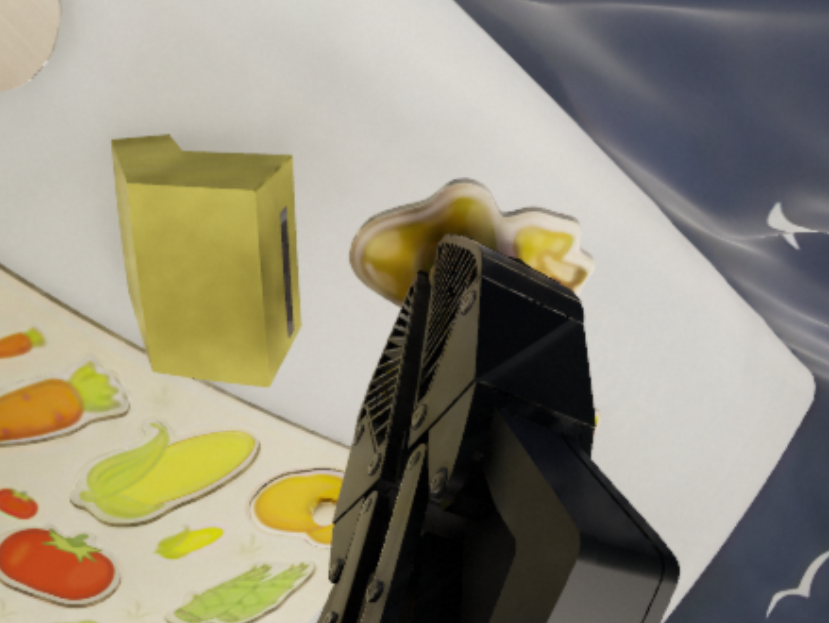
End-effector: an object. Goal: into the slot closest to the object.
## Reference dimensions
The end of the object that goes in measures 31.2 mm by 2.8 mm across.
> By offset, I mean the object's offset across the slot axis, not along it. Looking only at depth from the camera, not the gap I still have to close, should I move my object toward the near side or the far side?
Toward the far side.
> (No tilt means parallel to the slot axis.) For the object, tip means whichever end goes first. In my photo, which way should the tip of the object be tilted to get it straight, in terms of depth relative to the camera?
Toward the camera
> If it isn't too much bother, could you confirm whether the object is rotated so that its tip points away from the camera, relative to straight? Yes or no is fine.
Yes
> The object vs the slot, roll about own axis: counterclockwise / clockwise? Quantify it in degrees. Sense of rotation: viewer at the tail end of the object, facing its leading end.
counterclockwise, 12°
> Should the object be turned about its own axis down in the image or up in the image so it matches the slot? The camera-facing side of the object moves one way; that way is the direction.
up
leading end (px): (349, 256)
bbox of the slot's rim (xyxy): [281, 217, 293, 330]
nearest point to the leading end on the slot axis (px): (353, 278)
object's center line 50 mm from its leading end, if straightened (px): (529, 260)
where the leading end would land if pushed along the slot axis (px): (280, 252)
